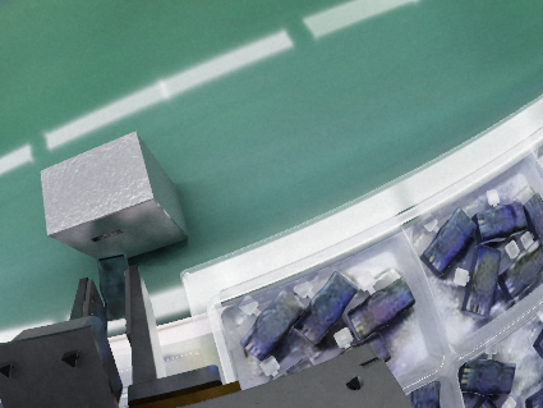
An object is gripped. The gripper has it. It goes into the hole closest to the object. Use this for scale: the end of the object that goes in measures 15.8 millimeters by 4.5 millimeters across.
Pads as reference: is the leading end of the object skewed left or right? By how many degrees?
1° right
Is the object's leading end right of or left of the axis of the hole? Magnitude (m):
0.000 m
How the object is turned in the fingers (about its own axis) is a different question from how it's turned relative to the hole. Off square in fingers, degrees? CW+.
+13°
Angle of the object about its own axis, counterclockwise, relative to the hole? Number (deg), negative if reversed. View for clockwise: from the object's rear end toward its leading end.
-22
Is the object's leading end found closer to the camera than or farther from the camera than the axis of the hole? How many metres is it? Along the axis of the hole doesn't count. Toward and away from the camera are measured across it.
0.002 m farther
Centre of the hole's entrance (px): [106, 235]
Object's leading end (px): [110, 255]
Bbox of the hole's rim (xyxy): [89, 229, 123, 242]
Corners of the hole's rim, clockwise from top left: [89, 239], [119, 229], [123, 232], [94, 242]
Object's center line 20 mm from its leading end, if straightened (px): [118, 293]
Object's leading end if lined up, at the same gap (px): [110, 255]
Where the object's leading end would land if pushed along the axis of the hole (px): [107, 236]
